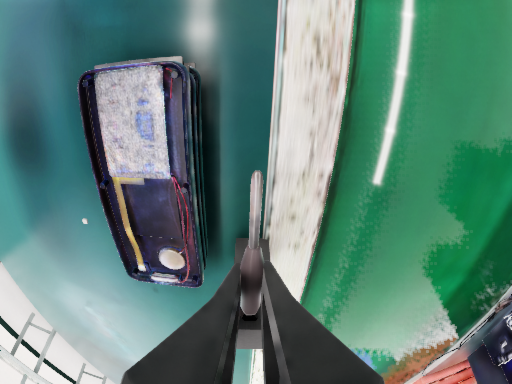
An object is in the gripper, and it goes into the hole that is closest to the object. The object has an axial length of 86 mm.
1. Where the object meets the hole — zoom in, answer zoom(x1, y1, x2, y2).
zoom(190, 250, 290, 350)
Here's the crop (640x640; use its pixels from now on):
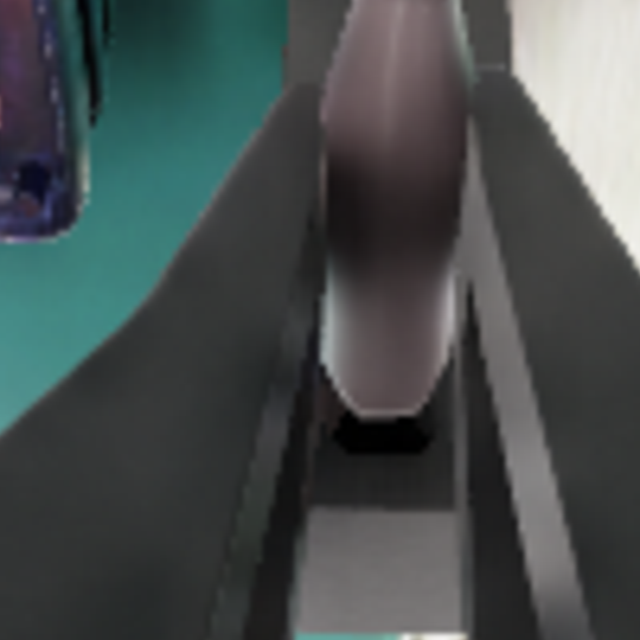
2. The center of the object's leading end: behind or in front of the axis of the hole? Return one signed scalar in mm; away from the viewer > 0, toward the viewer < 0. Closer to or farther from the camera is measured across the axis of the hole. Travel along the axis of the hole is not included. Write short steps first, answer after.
Leading end at (384, 378), hole at (382, 404)
Gap along the axis ≈ 3.5 mm
Pushed straight in, it lands at (383, 399)
Its miss has a component of 4.5 px away from the viewer
Scale that way ≈ 9.67 px/mm
Offset = 4.5 / 9.67 = 0.5 mm
So: 0.5
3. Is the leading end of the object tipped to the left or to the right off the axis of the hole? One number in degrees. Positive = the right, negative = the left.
0
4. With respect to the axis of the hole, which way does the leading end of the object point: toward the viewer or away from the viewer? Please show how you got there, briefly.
If it were straight, the object would be seen about 32° from end-on
It's seen about 27° from end-on
Its rear end leans 32 - 27 = 5° toward the viewer, so its leading end points away from the viewer
So: Away
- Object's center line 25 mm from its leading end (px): (393, 225)
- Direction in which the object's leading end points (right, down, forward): [-0.04, 0.80, 0.60]
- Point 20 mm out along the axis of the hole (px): (390, 270)
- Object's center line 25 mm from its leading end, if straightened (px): (395, 197)
